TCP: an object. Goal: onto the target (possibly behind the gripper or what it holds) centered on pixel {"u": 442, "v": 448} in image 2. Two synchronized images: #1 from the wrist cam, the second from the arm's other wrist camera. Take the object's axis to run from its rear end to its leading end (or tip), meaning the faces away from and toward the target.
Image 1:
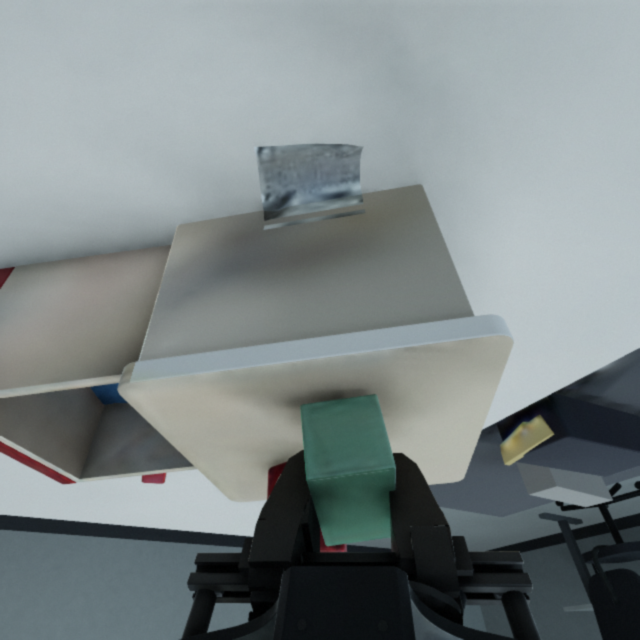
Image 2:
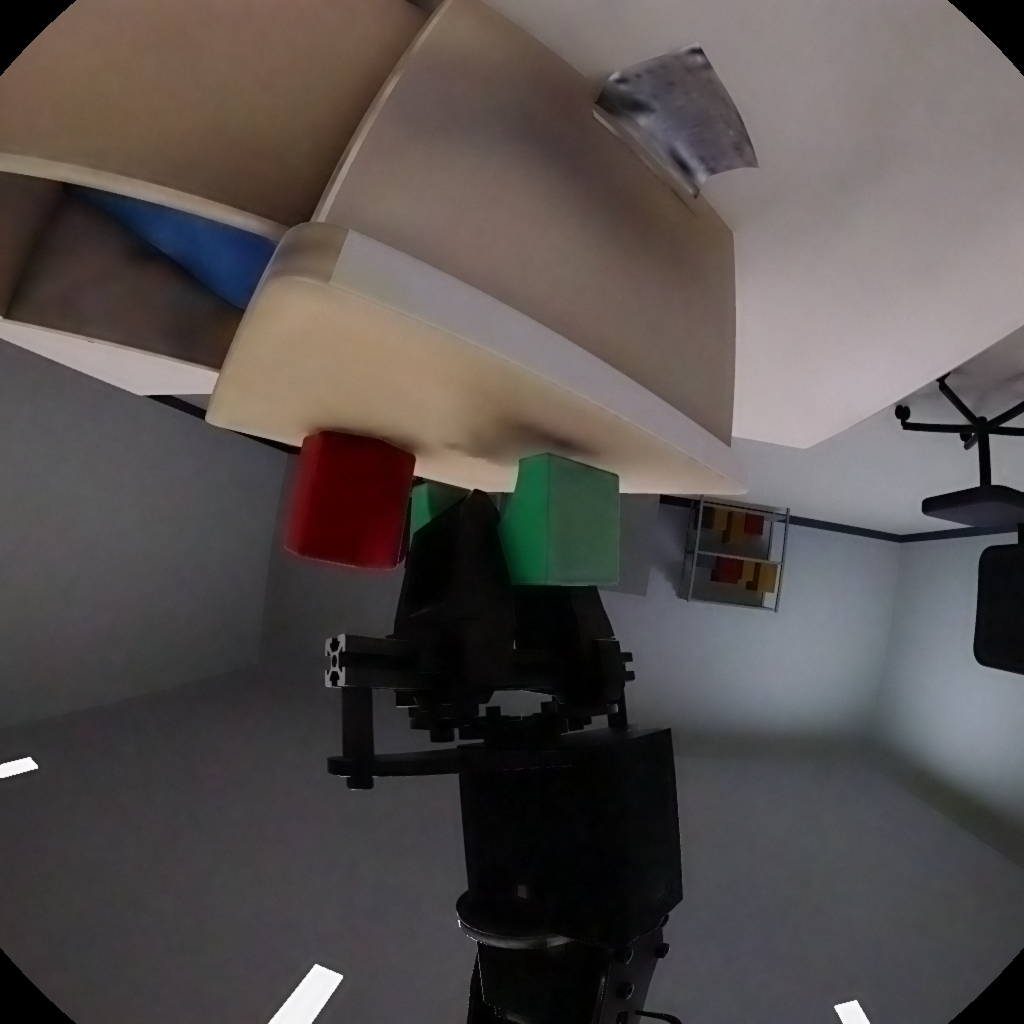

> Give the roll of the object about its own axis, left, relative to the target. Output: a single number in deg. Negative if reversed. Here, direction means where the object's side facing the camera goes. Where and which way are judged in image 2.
-2
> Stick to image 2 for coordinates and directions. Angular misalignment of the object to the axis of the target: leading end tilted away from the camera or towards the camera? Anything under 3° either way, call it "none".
away
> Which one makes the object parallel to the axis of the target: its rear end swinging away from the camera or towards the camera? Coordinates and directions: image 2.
away
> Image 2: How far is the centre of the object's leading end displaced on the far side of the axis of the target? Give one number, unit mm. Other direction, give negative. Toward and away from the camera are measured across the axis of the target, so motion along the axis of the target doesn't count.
-18
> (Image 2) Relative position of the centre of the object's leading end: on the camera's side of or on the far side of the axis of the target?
camera's side
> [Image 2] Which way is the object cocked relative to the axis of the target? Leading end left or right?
left
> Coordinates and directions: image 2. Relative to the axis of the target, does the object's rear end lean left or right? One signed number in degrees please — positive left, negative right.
-7
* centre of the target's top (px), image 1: (332, 446)
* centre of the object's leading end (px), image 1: (343, 439)
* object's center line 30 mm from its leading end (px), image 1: (354, 511)
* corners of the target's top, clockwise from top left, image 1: (103, 382), (528, 331), (462, 482), (232, 503)
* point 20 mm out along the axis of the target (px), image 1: (335, 487)
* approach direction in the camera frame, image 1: [-0.05, -0.76, 0.65]
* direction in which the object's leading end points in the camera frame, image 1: [-0.09, -0.65, 0.76]
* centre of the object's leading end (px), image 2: (507, 479)
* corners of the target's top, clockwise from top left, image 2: (272, 255), (756, 497), (480, 492), (203, 423)
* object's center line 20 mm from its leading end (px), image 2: (505, 548)
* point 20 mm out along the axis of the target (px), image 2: (431, 508)
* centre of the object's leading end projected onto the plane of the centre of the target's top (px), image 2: (512, 449)
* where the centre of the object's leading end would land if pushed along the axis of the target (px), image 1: (342, 420)
